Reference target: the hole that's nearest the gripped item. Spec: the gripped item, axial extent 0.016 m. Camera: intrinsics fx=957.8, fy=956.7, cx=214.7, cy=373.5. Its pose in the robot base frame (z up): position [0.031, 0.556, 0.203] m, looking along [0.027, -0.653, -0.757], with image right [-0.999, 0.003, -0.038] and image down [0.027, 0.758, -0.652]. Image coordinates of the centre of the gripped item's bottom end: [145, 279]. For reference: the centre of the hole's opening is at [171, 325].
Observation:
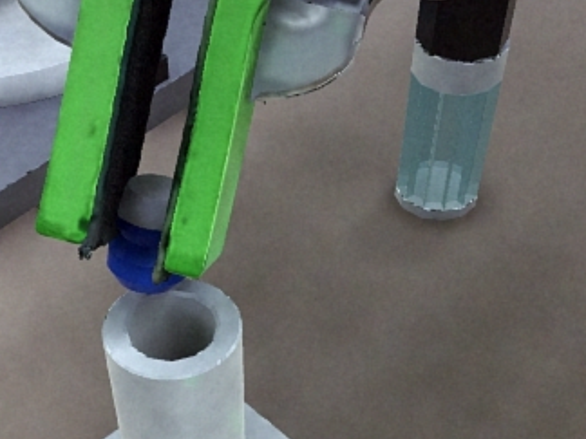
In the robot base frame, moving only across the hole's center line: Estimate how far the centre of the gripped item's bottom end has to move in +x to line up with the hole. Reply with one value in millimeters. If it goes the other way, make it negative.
-4.3

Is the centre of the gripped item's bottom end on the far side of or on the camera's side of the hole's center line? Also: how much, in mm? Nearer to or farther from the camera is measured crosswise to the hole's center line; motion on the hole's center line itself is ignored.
far side, 8.7 mm

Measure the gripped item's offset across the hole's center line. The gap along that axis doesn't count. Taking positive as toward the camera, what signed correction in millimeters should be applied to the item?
+8.7 mm

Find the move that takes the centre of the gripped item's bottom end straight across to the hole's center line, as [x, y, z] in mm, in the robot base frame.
[-4.3, 8.3, 0.0]

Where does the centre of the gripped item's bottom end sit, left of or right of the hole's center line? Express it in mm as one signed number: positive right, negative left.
-3.3

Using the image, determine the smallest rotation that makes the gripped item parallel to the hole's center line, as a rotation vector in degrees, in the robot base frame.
[-15, 12, 0]
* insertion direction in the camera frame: [0.04, 0.65, 0.76]
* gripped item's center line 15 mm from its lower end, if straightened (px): [136, 205]
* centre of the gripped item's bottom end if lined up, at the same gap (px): [170, 315]

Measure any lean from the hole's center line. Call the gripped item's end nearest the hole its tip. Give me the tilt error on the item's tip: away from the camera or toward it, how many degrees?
Toward the camera, 14°

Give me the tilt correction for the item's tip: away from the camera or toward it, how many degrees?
Away from the camera, 14°
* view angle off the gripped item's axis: 61°

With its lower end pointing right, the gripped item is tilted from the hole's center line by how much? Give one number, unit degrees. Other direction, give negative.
-13
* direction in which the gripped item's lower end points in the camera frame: [-0.16, 0.81, 0.56]

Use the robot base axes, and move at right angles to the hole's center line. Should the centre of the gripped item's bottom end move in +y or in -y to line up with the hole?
+y

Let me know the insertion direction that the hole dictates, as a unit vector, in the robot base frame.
[0.00, 0.00, -1.00]
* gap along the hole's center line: 2.2 mm
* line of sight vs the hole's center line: 44°
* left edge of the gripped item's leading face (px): [109, 275]
